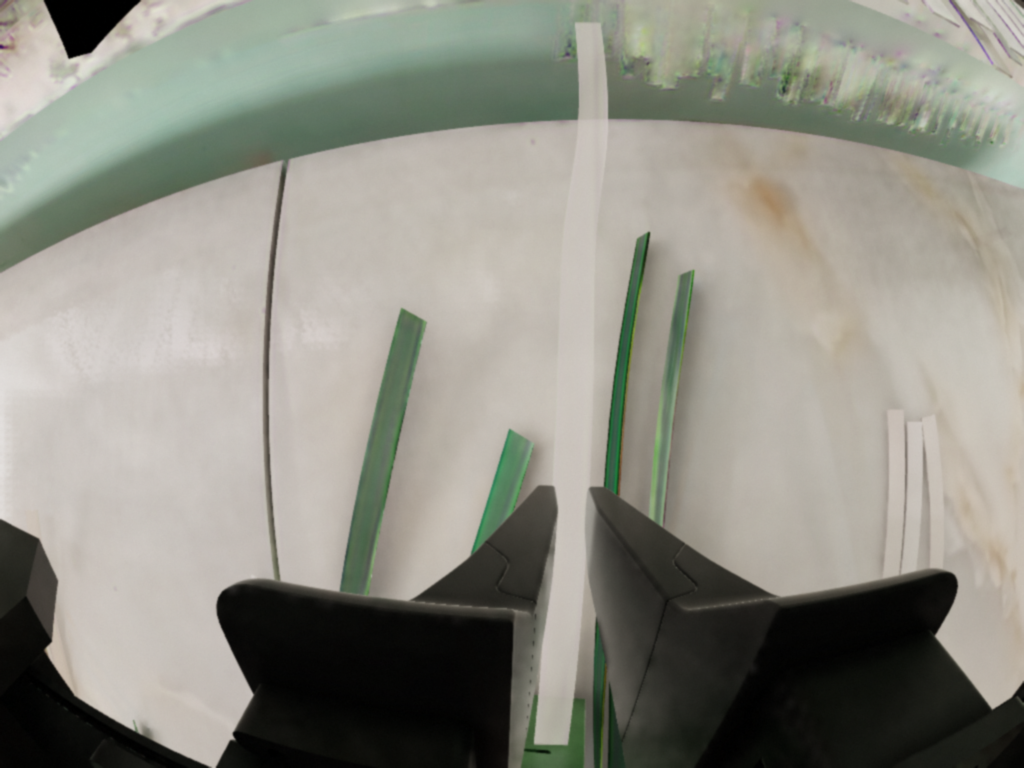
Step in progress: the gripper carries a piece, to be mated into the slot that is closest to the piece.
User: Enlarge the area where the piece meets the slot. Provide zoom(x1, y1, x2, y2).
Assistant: zoom(490, 628, 630, 768)
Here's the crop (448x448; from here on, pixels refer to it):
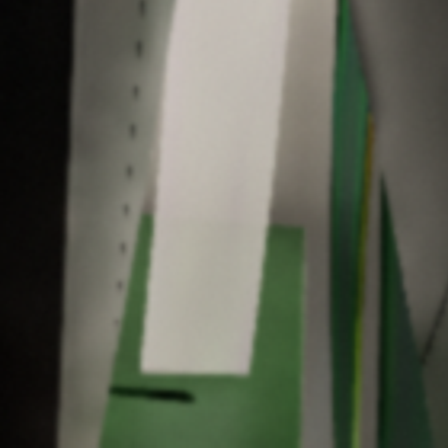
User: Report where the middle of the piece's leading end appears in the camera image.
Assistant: (194, 373)
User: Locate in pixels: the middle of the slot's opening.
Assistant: (131, 391)
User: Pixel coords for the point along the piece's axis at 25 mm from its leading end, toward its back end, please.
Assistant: (227, 124)
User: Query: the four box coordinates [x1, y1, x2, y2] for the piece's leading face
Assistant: [140, 368, 248, 377]
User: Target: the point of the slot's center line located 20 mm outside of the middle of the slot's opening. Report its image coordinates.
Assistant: (152, 192)
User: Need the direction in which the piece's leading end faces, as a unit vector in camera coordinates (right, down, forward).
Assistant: [-0.08, 0.99, -0.13]
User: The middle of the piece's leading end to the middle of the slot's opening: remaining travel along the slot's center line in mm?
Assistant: 1 mm
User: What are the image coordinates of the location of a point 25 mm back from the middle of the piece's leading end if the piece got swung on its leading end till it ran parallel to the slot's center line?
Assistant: (223, 120)
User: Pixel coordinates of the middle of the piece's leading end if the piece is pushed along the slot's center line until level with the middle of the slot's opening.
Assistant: (193, 380)
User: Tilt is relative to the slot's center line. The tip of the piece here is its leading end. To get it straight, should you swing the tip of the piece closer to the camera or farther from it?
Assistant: closer
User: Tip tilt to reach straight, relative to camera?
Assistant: 2° toward the camera.
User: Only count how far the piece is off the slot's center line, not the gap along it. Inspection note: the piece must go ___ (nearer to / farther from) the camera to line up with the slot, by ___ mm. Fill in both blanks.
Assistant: Nearer to, 2 mm
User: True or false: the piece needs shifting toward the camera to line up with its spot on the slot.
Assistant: True
